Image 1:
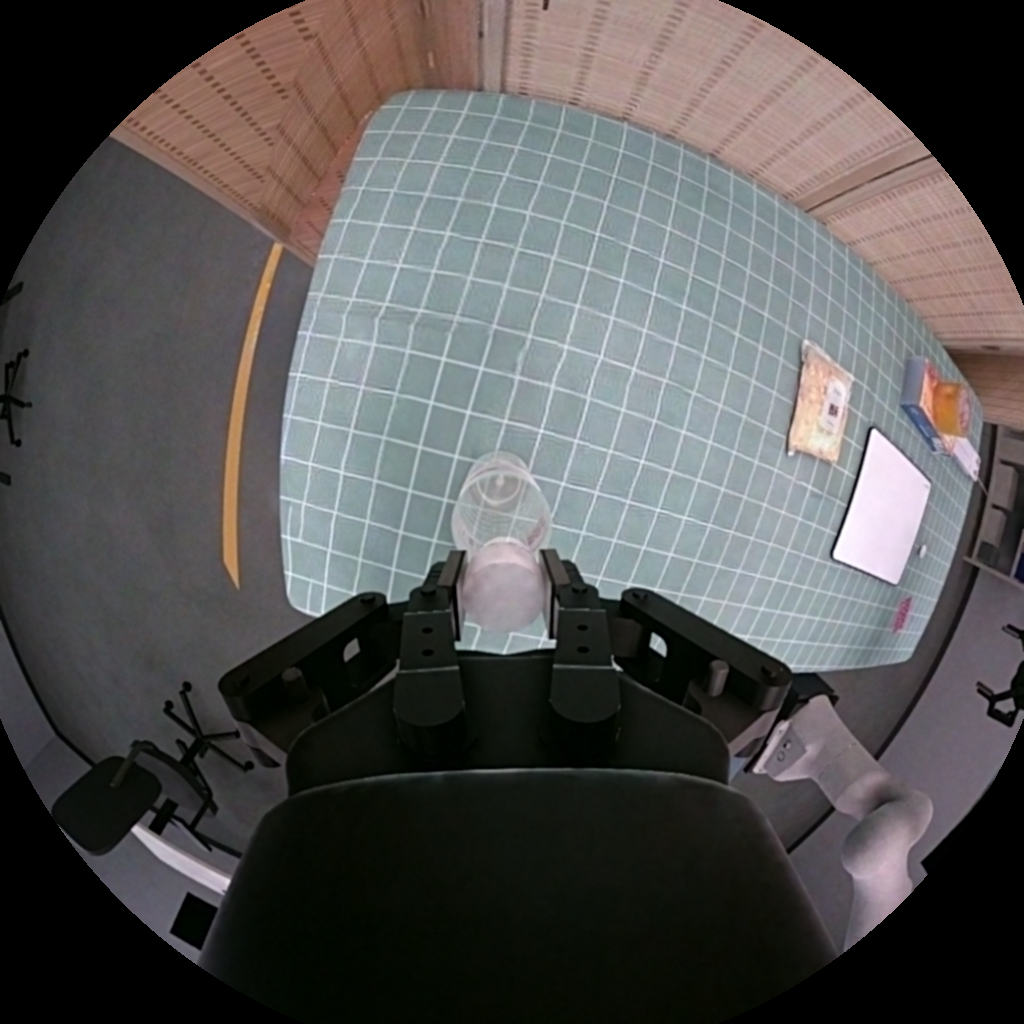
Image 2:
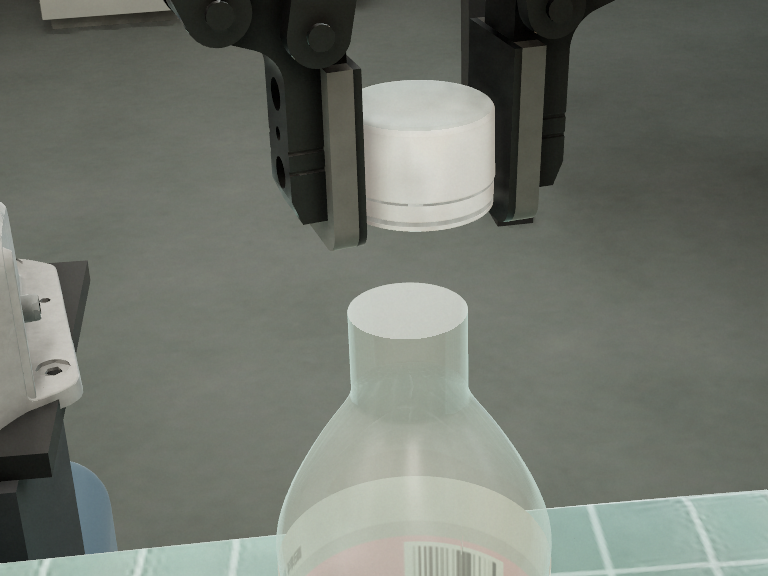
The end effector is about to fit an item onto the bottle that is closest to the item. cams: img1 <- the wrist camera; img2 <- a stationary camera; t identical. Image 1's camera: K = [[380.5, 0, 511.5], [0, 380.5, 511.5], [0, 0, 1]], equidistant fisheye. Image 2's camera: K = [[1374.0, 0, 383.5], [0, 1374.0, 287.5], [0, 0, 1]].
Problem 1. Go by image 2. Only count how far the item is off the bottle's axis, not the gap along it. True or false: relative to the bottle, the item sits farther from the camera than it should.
False

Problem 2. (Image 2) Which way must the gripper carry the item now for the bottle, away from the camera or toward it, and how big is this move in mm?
Away from the camera, 4 mm.
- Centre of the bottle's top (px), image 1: (504, 561)
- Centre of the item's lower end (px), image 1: (503, 576)
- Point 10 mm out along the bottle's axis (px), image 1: (504, 570)
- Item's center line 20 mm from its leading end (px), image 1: (503, 598)
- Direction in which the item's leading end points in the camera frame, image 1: [-0.03, -0.26, 0.96]
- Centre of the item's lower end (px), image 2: (417, 200)
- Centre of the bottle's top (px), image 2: (407, 309)
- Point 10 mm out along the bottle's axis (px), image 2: (406, 268)
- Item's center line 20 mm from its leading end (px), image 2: (416, 107)
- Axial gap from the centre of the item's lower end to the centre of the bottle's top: 27 mm
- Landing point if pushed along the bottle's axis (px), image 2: (420, 319)
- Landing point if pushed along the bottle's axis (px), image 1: (502, 552)

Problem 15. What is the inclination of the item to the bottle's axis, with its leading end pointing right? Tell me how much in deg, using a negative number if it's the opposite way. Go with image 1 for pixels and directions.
+1

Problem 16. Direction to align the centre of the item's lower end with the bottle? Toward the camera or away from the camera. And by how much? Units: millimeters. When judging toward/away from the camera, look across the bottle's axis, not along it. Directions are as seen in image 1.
Away, 5 mm

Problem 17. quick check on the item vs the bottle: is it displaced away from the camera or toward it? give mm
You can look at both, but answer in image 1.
toward the camera, 5 mm
